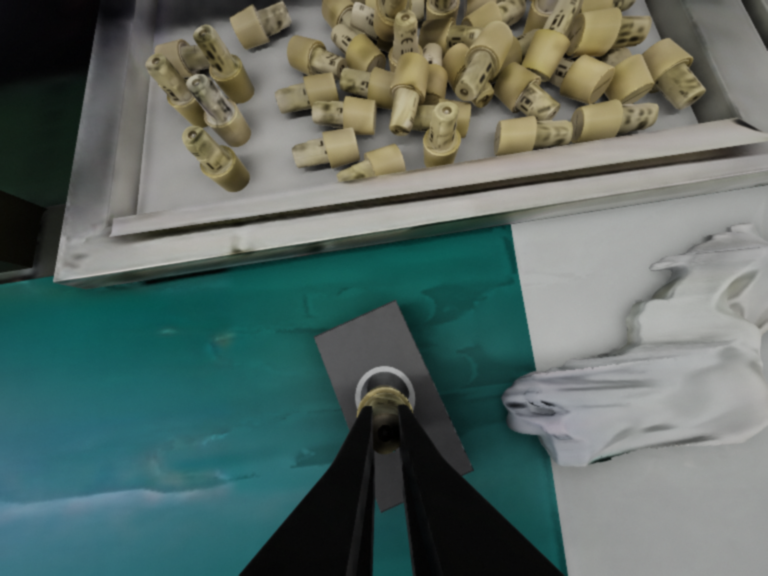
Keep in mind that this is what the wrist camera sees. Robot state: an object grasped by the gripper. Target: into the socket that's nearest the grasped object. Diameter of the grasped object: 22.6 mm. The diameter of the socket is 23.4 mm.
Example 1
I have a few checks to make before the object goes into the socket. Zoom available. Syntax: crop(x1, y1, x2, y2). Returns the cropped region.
crop(330, 340, 450, 460)
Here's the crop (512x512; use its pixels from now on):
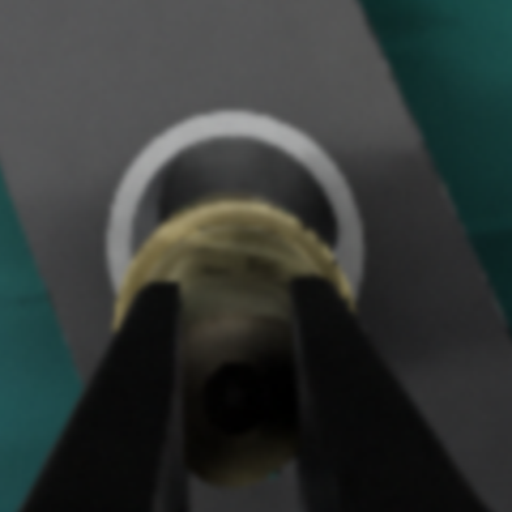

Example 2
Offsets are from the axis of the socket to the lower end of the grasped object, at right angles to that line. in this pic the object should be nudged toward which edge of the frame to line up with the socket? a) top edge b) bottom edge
a

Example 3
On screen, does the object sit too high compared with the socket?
No

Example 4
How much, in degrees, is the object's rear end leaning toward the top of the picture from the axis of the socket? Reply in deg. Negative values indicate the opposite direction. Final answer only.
1

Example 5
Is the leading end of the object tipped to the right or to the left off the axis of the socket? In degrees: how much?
5° left

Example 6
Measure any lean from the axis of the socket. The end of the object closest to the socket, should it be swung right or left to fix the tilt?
It should be swung right.

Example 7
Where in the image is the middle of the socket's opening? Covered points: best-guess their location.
[234, 245]

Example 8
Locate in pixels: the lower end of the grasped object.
[233, 288]

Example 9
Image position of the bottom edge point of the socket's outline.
[234, 360]

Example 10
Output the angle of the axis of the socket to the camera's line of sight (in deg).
10

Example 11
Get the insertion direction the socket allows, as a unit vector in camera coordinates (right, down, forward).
[0.08, 0.19, 0.98]

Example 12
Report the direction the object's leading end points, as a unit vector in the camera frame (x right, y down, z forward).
[-0.01, 0.20, 0.98]

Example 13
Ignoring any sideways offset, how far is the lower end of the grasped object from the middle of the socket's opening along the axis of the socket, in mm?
Can't tell exactly when looking along the axis: about 0 to 8 mm. A side view would settle it.

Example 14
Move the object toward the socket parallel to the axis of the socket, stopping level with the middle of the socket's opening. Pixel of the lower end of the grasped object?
[235, 284]
